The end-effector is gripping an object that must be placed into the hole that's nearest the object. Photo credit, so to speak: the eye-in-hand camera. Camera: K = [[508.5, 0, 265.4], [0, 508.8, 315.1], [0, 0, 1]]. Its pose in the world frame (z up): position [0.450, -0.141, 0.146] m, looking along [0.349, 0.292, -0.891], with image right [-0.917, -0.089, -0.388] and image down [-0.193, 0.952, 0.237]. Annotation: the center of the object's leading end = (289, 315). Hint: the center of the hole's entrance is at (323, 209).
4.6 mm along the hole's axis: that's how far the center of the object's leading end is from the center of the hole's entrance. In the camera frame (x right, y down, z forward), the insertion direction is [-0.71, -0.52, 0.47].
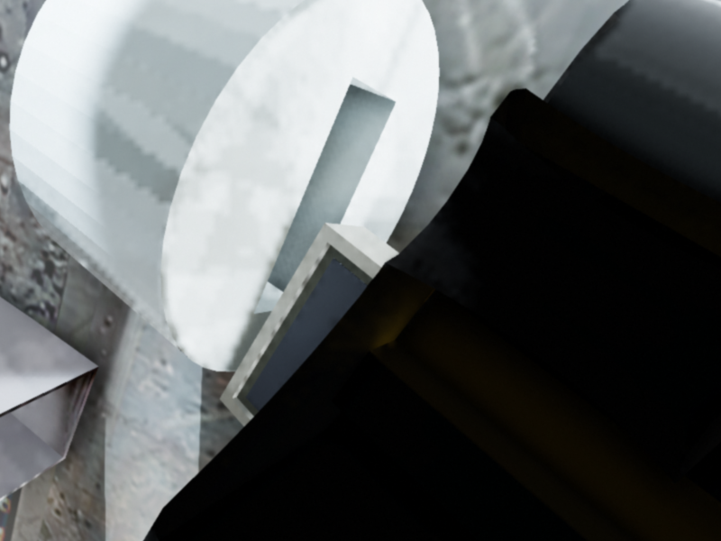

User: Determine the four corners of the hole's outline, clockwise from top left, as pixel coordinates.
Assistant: (352, 76), (396, 101), (302, 305), (253, 313)
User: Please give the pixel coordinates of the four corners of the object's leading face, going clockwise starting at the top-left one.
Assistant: (324, 222), (364, 226), (263, 384), (219, 398)
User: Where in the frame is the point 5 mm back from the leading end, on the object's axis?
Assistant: (307, 332)
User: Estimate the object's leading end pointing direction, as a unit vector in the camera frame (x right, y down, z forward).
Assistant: [-0.65, -0.63, 0.42]
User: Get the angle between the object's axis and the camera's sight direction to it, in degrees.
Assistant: 67
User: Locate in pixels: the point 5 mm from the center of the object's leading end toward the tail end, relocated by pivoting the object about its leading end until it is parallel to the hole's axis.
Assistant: (309, 329)
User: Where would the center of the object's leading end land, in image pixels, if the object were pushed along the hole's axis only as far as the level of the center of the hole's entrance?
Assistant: (271, 303)
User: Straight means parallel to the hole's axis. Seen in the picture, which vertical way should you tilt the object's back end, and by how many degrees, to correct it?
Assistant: Up, 7°
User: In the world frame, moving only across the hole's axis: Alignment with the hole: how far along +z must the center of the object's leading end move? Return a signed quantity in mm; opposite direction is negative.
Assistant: -3.8
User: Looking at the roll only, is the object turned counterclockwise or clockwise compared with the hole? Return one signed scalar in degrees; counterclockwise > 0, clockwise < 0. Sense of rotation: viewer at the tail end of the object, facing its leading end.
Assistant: 0
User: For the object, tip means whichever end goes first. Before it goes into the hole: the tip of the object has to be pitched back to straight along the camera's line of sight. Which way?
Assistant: Away from the lens
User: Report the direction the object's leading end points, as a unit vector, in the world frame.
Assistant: [0.87, -0.42, -0.27]
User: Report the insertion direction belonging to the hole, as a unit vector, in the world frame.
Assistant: [0.92, -0.29, -0.26]
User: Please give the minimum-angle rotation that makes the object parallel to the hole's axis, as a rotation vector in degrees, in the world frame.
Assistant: [2, -1, 7]
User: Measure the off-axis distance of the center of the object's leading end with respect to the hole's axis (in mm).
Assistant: 20.0
